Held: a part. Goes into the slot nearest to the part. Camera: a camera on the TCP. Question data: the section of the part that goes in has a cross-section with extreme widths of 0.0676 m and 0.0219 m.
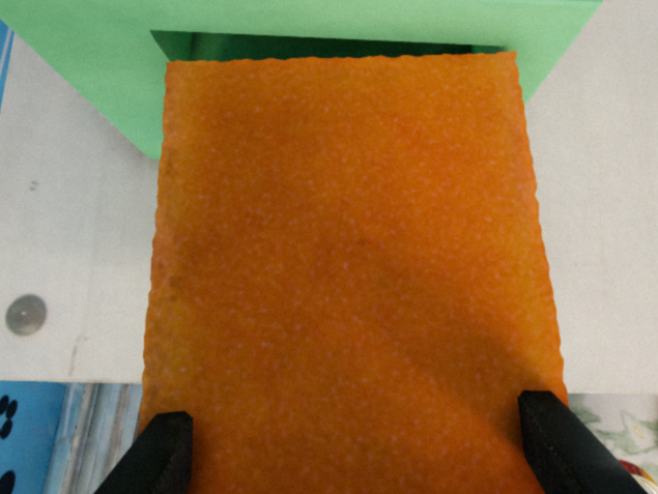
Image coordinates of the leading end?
(342, 81)

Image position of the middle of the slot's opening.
(326, 66)

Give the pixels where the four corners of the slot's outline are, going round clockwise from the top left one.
(148, 29), (500, 45), (474, 95), (182, 83)

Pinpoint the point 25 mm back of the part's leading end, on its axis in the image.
(346, 195)

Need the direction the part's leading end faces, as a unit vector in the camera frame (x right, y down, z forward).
[-0.04, -0.96, 0.28]

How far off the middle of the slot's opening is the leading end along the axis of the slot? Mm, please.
4 mm

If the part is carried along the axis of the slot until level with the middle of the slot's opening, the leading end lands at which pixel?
(343, 62)

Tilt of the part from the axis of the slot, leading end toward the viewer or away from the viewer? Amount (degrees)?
2 degrees away

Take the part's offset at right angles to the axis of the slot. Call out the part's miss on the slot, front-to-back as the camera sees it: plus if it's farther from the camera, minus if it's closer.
-2 mm

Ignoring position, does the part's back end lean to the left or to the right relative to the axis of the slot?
Right

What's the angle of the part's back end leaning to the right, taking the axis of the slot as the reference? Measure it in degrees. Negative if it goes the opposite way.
+4

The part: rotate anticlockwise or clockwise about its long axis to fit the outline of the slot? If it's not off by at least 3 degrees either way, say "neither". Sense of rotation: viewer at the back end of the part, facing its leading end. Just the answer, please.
neither

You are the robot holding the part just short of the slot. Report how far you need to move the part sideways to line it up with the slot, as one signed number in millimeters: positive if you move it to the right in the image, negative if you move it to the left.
-4 mm

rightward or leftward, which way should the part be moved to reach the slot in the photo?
leftward
